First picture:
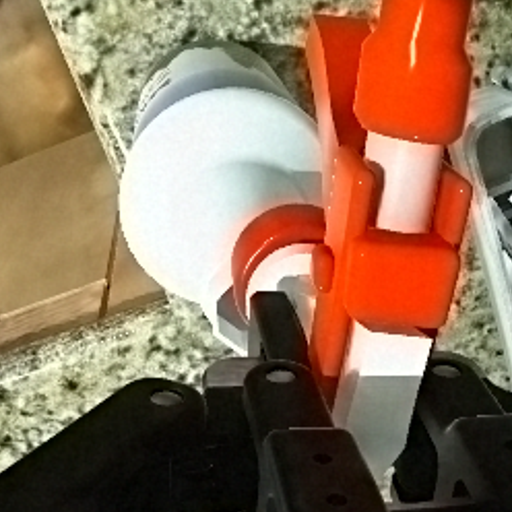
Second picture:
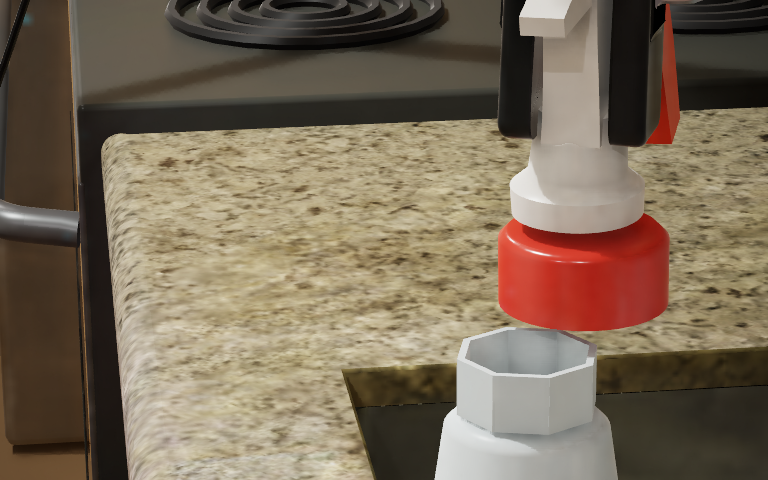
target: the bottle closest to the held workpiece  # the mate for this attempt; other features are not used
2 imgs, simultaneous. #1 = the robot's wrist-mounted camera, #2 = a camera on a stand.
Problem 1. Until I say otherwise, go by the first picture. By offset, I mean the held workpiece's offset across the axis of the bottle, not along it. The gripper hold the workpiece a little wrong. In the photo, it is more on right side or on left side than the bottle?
Right side
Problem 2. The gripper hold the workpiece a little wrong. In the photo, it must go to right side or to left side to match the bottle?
Left side
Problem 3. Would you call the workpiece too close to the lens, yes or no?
Yes
